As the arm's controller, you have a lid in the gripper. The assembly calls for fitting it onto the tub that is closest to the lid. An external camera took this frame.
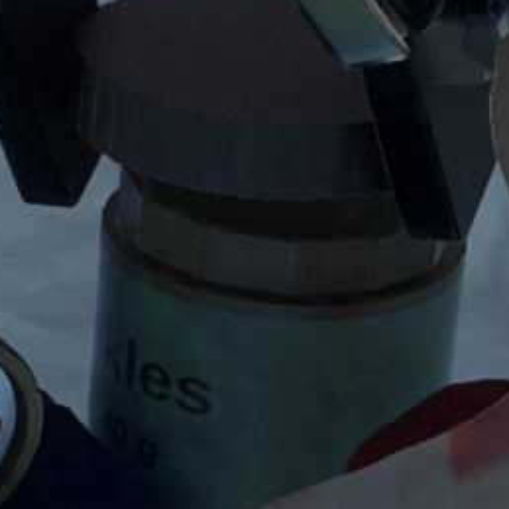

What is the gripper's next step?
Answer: Move the lid 4 mm right and 5 mm to the far side. Then slide it straight on.
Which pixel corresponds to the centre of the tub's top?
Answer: (289, 172)
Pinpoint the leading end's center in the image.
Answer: (263, 123)
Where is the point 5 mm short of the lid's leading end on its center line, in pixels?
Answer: (266, 86)
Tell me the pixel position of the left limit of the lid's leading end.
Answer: (69, 106)
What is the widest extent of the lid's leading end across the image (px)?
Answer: 386
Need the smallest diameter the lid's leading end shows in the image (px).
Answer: 148
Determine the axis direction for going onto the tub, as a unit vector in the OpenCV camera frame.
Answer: [-0.09, 0.92, 0.38]
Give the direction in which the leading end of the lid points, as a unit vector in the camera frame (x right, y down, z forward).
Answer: [-0.09, 0.92, 0.38]
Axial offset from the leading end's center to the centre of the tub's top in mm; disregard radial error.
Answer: 8 mm
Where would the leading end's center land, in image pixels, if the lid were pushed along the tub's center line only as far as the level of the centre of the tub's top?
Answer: (257, 184)
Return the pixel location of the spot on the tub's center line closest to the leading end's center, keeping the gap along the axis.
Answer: (295, 111)
